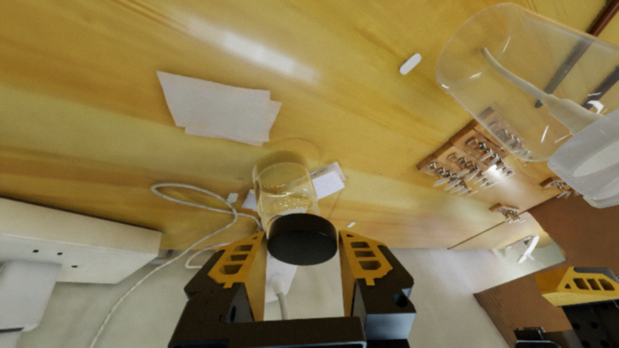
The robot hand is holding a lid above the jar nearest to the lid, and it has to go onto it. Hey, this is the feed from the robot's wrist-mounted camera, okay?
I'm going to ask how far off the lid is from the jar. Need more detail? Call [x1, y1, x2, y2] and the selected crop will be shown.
[210, 140, 350, 280]
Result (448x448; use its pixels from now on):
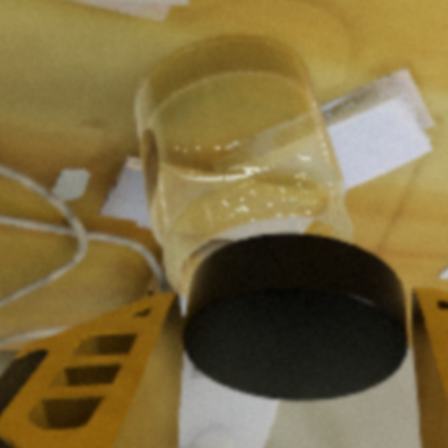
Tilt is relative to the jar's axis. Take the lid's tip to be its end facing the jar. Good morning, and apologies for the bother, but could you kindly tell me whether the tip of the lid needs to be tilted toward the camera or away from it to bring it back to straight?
Toward
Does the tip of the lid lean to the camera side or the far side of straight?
It leans to the far side, by 9.0°.
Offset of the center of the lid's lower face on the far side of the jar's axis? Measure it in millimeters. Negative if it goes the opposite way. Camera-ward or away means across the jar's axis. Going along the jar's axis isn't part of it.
-3.3
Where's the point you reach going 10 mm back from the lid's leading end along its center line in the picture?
(295, 335)
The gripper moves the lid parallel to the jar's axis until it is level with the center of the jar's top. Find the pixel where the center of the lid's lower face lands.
(285, 250)
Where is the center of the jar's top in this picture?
(263, 263)
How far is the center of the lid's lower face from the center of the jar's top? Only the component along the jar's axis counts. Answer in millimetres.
11.6 mm
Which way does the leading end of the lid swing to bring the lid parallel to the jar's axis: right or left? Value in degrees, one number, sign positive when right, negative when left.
-14.8
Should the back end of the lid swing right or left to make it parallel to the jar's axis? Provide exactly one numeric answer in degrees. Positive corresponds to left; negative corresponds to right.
-14.8
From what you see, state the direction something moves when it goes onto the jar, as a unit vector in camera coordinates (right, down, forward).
[-0.25, -0.76, 0.60]
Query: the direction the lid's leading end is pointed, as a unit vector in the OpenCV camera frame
[0.02, -0.70, 0.72]
